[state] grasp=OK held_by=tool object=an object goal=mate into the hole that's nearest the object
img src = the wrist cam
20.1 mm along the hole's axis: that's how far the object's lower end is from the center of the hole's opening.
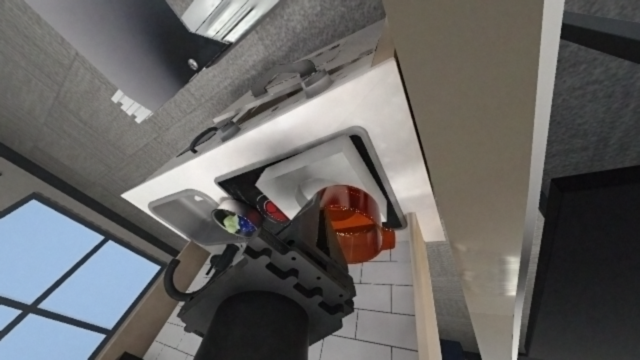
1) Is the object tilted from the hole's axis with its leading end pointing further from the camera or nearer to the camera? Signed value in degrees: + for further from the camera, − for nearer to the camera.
8

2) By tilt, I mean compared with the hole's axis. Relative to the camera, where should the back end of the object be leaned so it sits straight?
Away from the camera

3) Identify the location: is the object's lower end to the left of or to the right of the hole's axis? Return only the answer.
Right

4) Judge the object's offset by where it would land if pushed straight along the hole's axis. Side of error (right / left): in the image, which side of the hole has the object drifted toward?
Right

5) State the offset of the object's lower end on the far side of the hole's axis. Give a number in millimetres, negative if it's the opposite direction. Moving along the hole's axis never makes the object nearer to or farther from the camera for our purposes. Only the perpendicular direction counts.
-16.2

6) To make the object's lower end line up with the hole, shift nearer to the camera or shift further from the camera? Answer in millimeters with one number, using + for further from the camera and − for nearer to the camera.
16.2
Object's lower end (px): (343, 211)
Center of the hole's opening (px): (325, 201)
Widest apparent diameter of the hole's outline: 65 px
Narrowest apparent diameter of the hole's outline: 41 px
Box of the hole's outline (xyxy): [294, 178, 358, 221]
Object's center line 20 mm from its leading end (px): (341, 224)
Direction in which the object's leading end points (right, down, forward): [0.20, -0.57, 0.79]
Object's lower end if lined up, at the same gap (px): (322, 214)
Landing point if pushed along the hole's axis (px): (346, 198)
